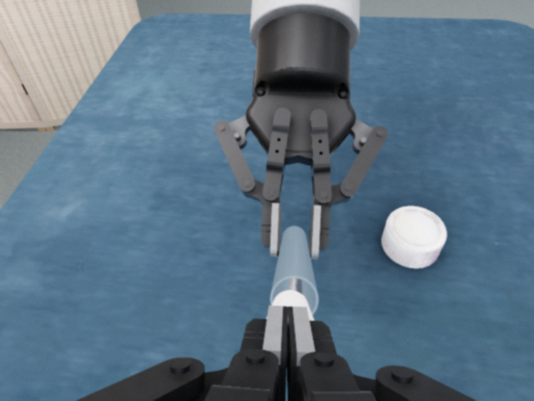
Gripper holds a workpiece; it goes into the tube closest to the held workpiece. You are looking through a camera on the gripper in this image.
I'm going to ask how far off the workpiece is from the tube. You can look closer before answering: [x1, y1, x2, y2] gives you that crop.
[240, 260, 340, 360]
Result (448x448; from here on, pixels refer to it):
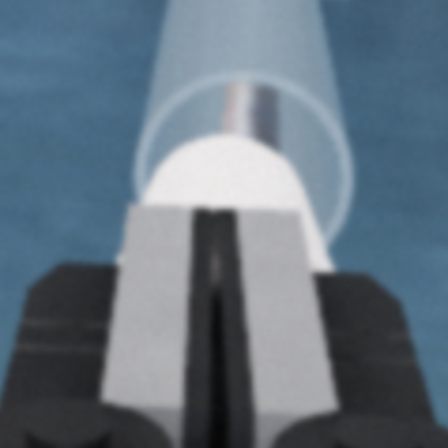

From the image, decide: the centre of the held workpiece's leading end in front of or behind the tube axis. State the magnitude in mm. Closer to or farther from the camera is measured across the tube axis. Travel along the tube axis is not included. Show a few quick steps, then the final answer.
Leading end at [225, 208], tube at [243, 179]
Gap along the axis ≈ 4.1 mm
Pushed straight in, it lands at [226, 195]
Its miss has a component of 16.4 px away from the viewer
Scale that way ≈ 10.18 px/mm
Offset = 16.4 / 10.18 = 1.6 mm
=> behind, 1.6 mm

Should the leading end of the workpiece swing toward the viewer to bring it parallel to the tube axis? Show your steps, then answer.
Leading end at [225, 208]
10 mm back along its center line: [224, 255]
If it were straight, that would be at [225, 241]
The difference has a component of 15.0 px away from the viewer
At about 11.0 px/mm, that's 15.0 / 11.0 = 1.4 mm
Its tail end leans asin(1.4 / 10) = 8° that way, so its leading end points toward the viewer
=> no
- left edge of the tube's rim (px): [146, 178]
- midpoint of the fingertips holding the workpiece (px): [213, 361]
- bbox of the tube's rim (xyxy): [147, 84, 338, 274]
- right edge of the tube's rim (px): [341, 180]
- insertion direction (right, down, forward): [0.06, -0.05, 1.00]
